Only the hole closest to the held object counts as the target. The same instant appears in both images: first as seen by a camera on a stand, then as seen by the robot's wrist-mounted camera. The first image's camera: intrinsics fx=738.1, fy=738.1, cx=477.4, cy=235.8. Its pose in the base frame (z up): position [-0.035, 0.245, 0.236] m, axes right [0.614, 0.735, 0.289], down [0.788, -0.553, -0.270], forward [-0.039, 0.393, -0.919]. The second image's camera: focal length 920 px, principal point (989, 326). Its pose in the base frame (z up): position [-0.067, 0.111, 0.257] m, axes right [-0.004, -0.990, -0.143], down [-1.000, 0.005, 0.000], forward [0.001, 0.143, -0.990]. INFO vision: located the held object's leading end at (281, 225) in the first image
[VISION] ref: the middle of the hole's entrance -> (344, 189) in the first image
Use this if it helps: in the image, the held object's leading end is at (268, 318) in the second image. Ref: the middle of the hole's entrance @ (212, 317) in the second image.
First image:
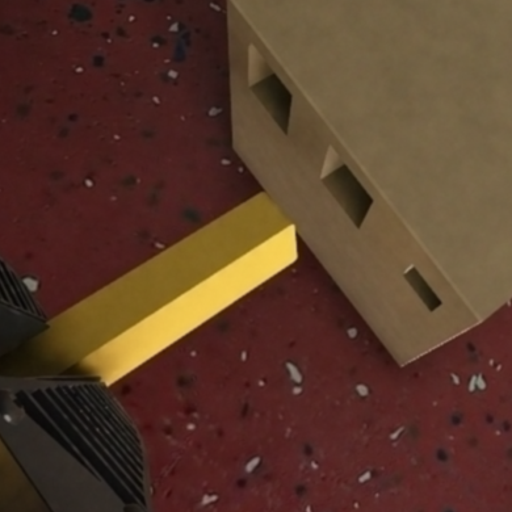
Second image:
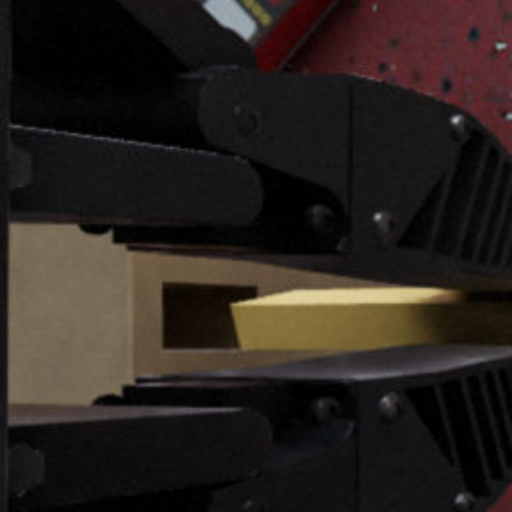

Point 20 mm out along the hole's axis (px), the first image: (256, 246)
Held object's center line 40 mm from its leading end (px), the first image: (73, 359)
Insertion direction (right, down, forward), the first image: [0.73, -0.55, 0.39]
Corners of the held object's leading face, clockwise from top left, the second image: (227, 305), (297, 290), (306, 331), (237, 349)
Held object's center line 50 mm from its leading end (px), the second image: (497, 316)
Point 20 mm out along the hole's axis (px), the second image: (302, 316)
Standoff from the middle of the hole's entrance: 14 mm
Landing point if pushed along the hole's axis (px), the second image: (203, 319)
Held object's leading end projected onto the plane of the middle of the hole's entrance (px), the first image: (344, 184)

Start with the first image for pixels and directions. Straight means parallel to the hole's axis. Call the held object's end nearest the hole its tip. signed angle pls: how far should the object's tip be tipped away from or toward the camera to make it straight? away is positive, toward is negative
-2.7°

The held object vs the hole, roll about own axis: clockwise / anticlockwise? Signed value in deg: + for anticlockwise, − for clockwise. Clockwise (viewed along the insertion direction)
+13.4

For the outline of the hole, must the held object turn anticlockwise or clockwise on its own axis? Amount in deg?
Clockwise, 13.4 deg

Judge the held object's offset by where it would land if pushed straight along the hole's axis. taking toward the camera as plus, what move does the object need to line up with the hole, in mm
-2 mm

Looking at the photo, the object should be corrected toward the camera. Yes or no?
No

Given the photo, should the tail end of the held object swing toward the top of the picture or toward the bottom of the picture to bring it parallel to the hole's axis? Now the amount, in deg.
Down, 0.5 deg

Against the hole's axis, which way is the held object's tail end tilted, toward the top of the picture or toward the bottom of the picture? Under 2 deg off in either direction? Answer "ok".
ok

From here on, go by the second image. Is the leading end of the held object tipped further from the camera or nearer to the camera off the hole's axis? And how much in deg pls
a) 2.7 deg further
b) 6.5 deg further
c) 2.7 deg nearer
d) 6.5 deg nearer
a

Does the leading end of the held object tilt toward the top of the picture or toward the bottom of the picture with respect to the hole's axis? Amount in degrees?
Down, 0.1 deg
